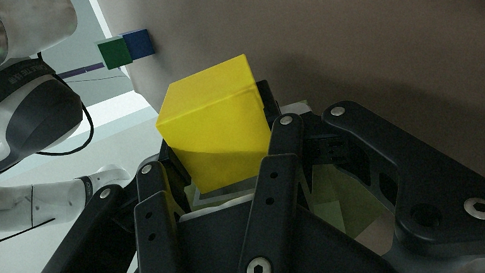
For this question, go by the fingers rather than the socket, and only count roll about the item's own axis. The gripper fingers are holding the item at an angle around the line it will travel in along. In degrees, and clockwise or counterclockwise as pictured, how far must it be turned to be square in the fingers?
2 degrees, clockwise
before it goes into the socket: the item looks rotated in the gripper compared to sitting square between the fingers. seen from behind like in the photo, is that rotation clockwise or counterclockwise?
counterclockwise
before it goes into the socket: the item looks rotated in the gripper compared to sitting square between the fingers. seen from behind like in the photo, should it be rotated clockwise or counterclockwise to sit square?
clockwise
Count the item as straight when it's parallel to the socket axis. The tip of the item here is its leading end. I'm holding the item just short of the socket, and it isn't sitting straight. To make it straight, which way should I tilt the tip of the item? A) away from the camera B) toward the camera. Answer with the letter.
A
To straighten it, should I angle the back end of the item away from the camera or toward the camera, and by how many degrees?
Toward the camera, 3 degrees
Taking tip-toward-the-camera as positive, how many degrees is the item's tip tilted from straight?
3 degrees
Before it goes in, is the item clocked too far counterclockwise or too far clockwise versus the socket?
counterclockwise
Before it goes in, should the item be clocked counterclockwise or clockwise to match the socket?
clockwise
